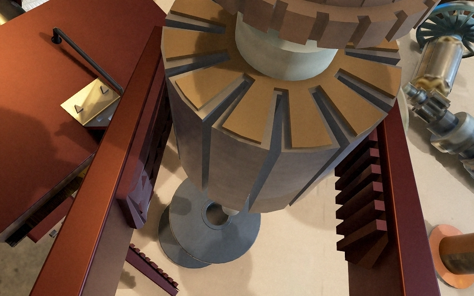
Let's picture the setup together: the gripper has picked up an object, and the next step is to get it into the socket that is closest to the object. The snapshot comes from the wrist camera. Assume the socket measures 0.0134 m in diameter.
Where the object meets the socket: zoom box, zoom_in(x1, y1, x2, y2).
zoom_in(190, 170, 290, 270)
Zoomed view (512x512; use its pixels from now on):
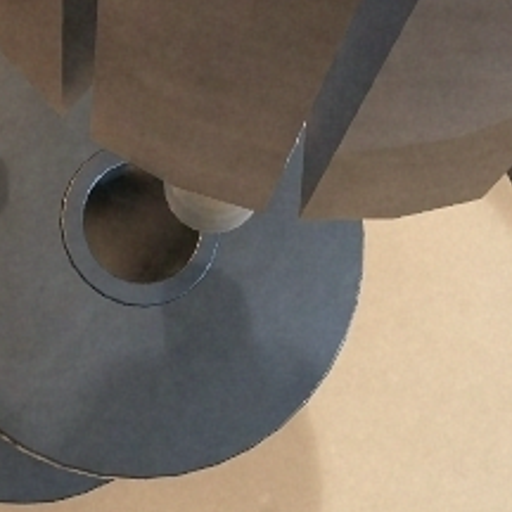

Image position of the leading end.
(211, 187)

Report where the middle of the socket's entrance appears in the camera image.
(142, 221)

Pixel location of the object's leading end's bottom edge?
(211, 235)

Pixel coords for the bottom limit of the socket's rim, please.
(140, 282)

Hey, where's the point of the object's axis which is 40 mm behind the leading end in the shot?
(253, 58)

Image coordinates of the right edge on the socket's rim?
(200, 225)

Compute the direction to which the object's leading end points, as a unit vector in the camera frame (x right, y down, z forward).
[-0.10, 0.42, 0.90]

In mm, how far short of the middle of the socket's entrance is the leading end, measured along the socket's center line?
21.9 mm

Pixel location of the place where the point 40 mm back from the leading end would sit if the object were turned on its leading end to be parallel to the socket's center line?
(358, 83)

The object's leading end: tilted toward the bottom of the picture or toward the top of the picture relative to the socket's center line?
Down

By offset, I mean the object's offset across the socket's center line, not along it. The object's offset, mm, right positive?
1.5 mm

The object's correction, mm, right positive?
-1.5 mm

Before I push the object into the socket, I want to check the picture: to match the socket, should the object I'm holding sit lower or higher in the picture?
higher

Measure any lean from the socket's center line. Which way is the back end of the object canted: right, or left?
It's canted left.

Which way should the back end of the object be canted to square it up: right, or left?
It should be canted right.
